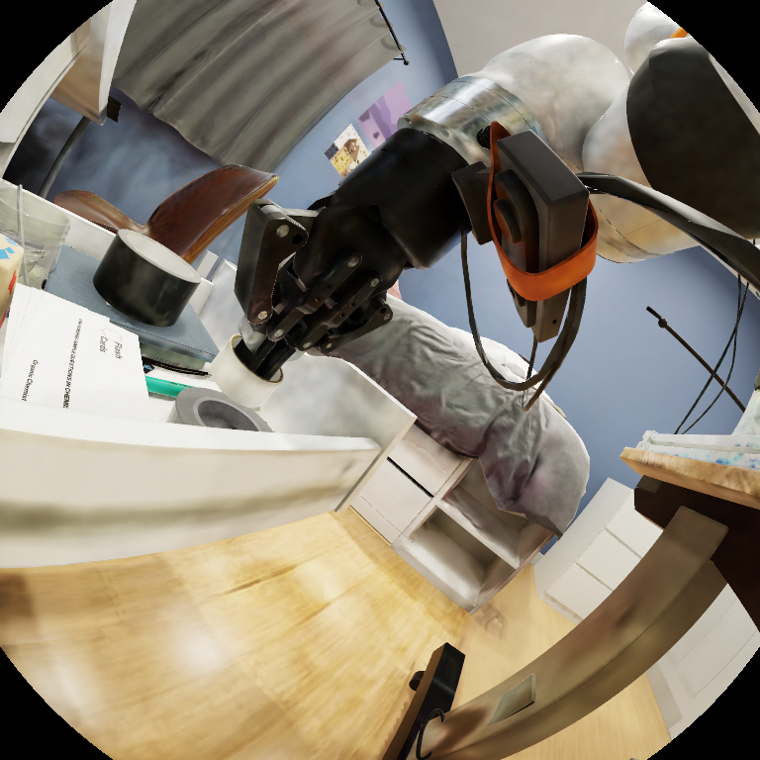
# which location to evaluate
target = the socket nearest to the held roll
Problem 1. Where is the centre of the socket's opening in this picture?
[229, 422]
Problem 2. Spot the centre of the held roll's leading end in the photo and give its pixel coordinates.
[238, 381]
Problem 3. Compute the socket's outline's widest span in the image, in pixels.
70 px
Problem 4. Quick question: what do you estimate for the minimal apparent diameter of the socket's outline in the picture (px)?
33 px
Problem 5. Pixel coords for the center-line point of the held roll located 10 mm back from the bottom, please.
[246, 371]
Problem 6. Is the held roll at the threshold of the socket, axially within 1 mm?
No
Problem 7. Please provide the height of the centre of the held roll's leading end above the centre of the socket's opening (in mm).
26.1 mm
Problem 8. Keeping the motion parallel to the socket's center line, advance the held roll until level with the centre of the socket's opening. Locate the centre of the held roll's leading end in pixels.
[221, 412]
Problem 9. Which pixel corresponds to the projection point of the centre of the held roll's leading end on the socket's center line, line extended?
[246, 391]
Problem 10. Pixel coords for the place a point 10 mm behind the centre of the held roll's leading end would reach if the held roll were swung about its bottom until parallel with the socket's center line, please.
[245, 369]
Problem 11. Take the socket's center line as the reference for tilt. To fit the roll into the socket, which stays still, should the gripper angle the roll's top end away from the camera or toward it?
Angle the top end 9 degrees away from the camera.
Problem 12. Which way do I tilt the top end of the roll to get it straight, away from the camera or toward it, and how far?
Away from the camera, 9 degrees
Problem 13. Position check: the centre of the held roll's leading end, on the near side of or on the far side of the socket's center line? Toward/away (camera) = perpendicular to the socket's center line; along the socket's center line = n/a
Far side
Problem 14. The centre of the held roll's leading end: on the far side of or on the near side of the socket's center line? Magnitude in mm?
Far side, 6.7 mm
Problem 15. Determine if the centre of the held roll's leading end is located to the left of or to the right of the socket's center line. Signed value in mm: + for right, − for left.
-8.3
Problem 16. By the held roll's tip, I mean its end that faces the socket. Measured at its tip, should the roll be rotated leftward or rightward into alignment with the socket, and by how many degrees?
Rightward, 9°
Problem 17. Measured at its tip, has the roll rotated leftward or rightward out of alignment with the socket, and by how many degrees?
Leftward, 9°
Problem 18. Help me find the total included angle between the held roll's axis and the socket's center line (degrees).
13°
